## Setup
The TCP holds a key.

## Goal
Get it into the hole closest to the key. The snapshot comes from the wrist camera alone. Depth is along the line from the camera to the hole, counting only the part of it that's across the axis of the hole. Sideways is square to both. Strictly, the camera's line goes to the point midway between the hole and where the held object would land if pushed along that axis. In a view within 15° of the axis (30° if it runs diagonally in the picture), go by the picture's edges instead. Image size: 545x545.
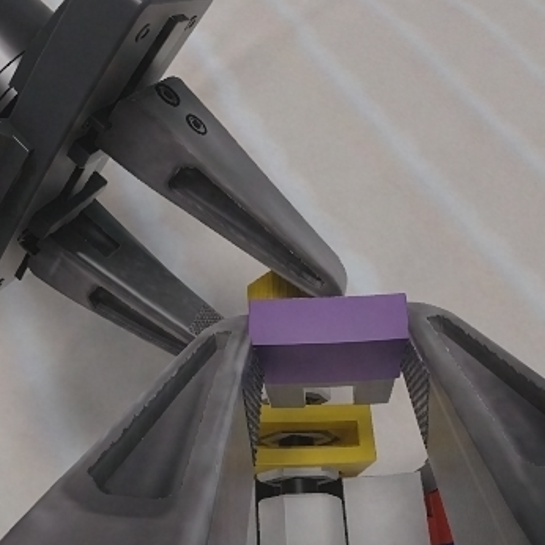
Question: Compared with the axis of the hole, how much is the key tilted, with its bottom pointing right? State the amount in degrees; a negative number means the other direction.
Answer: +9

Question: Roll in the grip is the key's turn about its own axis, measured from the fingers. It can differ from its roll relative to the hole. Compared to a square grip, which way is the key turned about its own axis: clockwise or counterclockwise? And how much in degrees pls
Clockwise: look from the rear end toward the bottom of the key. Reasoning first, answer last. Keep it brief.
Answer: Across its bottom, its midline runs from (275, 404) to (383, 399)
Square in the fingers, that would run from (275, 405) to (383, 398)
So it's rolled about 2° clockwise
Answer: Clockwise, 2 degrees

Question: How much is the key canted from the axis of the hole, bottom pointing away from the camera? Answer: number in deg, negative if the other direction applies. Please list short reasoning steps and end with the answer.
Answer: Bottom at (329, 402)
30 mm back along its center line: (328, 350)
If it were straight, that would be at (364, 347)
The difference has a component of 18.2 px toward the camera
At about 5.24 px/mm, that's 18.2 / 5.24 = 3.5 mm
Its rear end leans asin(3.5 / 30) = 7° that way, so its bottom points away from the camera
Answer: +7

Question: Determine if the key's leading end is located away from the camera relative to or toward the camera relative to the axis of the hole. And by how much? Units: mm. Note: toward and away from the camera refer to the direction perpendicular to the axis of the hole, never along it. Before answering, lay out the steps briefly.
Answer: Bottom at (329, 402), hole at (305, 435)
Gap along the axis ≈ 15.7 mm
Pushed straight in, it lands at (316, 422)
Its miss has a component of 15.8 px away from the camera
Scale that way ≈ 3.96 px/mm
Offset = 15.8 / 3.96 = 4.0 mm
Answer: Away, 4.0 mm

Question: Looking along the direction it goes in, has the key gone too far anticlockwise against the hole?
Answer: No

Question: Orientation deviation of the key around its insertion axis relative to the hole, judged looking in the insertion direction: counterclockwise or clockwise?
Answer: clockwise
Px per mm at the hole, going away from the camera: 4.0
